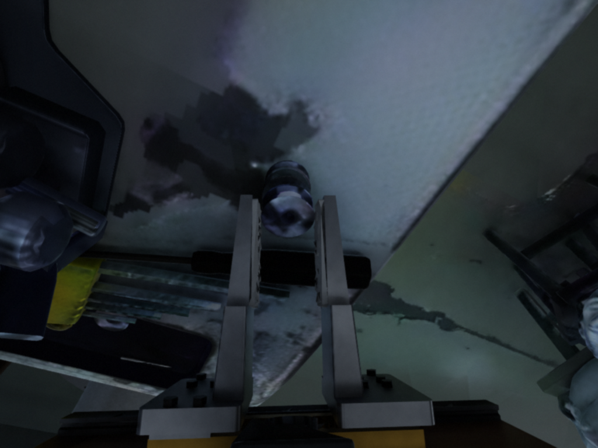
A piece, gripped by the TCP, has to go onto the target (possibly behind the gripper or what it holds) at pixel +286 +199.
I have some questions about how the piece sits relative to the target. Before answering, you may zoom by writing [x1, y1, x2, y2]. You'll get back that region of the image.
[240, 150, 340, 250]
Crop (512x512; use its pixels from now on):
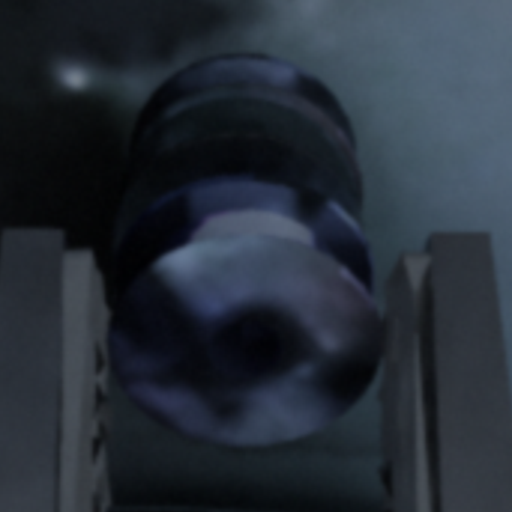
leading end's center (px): (244, 280)
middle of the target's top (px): (239, 251)
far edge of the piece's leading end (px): (243, 379)
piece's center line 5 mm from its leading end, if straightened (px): (244, 308)
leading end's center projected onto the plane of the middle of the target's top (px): (244, 253)

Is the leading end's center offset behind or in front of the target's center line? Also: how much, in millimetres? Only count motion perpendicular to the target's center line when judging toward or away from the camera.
0.2 mm behind

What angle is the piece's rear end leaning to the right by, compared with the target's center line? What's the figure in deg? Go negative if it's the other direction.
1

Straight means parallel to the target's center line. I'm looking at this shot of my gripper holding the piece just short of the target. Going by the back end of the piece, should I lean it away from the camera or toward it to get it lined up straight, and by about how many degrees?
Toward the camera, 11°

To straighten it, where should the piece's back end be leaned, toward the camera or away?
It should be leaned toward the camera.
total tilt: 11 deg
